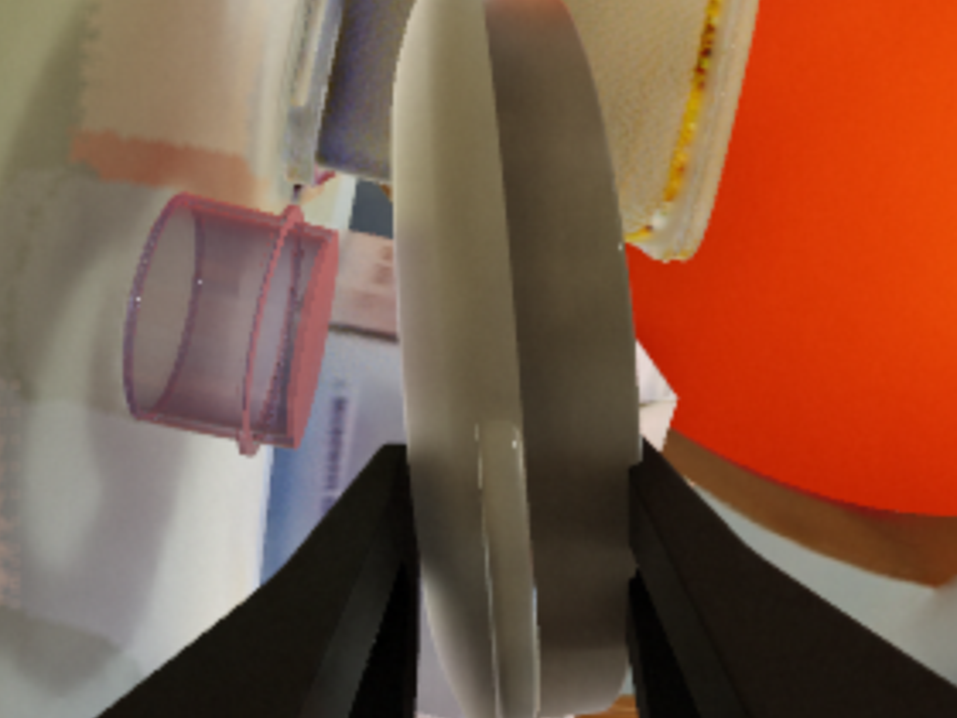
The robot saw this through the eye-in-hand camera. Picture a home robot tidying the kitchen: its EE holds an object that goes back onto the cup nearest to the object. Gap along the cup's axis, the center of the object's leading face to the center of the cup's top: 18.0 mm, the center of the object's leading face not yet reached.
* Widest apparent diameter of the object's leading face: 633 px
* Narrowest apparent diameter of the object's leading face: 26 px
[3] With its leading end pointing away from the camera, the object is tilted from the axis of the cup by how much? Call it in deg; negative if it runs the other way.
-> 3
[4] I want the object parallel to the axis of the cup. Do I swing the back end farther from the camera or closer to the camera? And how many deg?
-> 3 deg farther
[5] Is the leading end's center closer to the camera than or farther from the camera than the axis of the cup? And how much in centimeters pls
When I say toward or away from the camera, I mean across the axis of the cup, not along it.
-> Hard to tell from this view: probably between 2.20 cm closer and 0.50 cm farther. A closer look or another angle would help.
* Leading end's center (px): (415, 362)
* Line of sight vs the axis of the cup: 85 deg
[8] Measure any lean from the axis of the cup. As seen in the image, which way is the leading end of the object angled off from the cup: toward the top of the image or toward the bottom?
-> bottom
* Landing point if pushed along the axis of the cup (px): (314, 342)
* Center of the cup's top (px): (316, 340)
